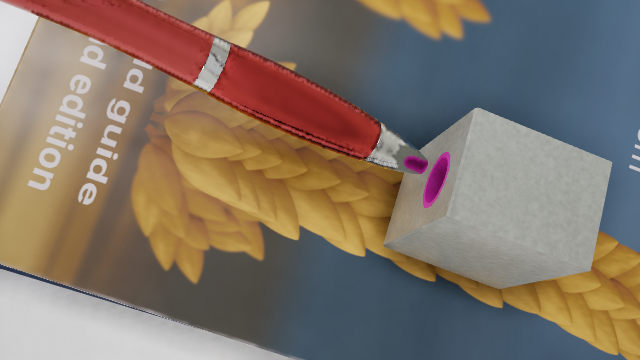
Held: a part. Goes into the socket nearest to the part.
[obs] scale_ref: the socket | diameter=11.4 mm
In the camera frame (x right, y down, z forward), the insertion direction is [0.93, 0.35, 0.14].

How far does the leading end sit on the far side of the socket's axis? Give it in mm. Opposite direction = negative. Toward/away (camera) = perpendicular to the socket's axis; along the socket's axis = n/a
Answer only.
3
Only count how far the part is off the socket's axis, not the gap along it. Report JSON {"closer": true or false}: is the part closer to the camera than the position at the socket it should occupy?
{"closer": false}
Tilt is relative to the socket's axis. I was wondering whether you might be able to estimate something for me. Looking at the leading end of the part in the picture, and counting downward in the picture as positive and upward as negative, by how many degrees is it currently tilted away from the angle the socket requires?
+3.9°
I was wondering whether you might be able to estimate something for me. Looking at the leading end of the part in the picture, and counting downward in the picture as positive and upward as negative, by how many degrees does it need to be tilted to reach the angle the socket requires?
-3.9°
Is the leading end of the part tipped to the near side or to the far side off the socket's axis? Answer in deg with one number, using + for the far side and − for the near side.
12.4
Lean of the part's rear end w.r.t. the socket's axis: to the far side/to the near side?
near side
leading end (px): (423, 166)
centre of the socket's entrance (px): (436, 179)
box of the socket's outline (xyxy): [425, 156, 447, 203]
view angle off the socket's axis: 73.5 degrees
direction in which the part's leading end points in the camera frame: [0.85, 0.38, 0.35]
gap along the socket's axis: 3 mm
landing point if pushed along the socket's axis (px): (435, 171)
